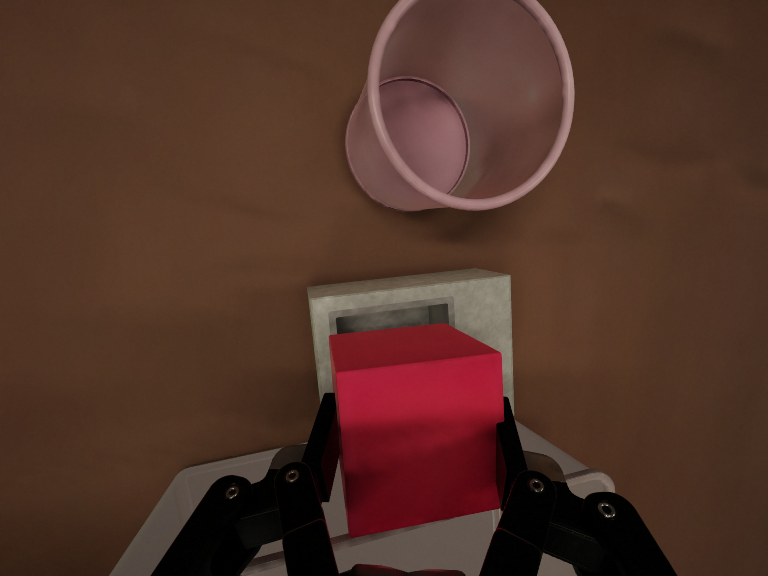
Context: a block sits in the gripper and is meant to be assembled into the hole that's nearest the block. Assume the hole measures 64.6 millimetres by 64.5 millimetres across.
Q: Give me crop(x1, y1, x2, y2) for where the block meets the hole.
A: crop(220, 230, 480, 490)
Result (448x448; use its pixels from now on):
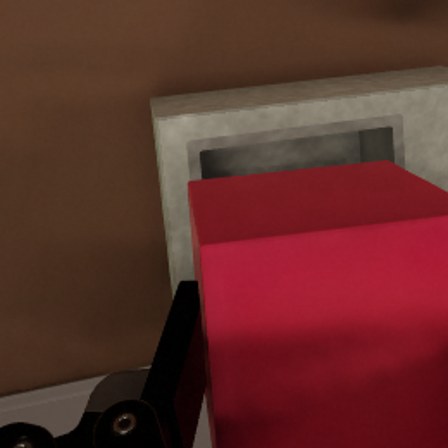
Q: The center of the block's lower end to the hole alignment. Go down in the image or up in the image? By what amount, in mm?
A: 4.8 mm up
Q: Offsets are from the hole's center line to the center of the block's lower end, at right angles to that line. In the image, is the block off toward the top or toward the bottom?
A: Bottom
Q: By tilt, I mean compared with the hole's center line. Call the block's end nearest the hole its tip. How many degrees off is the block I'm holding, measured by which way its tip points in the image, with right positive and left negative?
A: 3°
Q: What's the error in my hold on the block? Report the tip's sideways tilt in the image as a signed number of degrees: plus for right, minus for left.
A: 3°
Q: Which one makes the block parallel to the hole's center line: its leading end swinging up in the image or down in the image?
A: Up
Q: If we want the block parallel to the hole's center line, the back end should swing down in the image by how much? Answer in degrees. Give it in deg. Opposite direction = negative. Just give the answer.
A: 3
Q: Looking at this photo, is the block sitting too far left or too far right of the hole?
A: It's sitting too far left.
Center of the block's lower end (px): (297, 269)
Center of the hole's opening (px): (306, 233)
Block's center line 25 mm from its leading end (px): (316, 301)
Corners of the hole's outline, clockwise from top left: (199, 151), (392, 125), (402, 307), (218, 342)
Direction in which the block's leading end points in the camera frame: [-0.18, -0.09, 0.98]
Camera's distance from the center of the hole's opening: 22.2 cm
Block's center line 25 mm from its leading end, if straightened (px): (320, 305)
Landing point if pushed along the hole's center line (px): (284, 249)
